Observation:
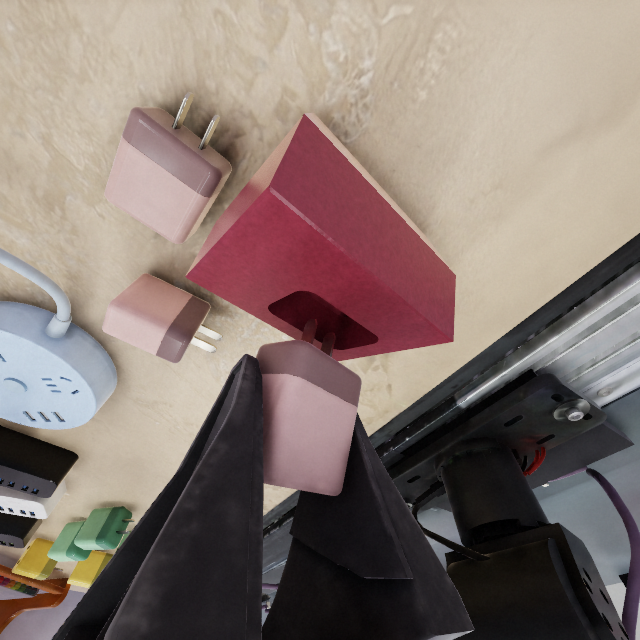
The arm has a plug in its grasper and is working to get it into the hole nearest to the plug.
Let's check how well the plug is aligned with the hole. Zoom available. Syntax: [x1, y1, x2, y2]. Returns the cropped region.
[180, 170, 480, 470]
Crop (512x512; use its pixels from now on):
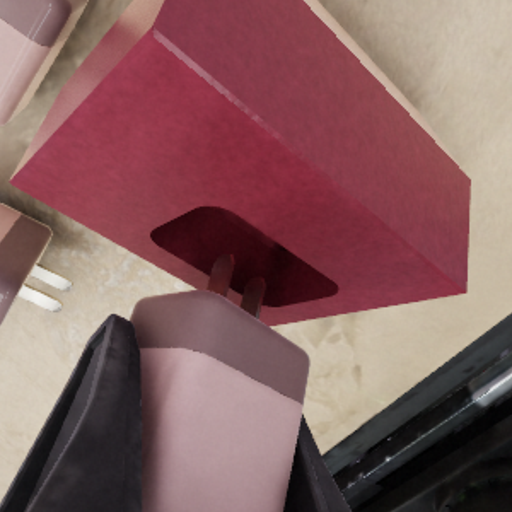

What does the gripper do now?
Twist the plug 9° counterclockwise, as seen from its rear end. Then push it straight in.

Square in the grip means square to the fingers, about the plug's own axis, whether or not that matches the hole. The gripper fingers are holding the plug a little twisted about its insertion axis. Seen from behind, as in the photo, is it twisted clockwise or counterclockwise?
Clockwise

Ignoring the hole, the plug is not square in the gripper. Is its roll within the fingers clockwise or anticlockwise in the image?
Clockwise
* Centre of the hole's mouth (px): (244, 264)
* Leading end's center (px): (242, 267)
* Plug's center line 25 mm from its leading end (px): (218, 361)
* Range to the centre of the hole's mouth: 13.0 cm
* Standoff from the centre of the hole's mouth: 1 mm
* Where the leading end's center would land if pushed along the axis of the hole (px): (243, 263)
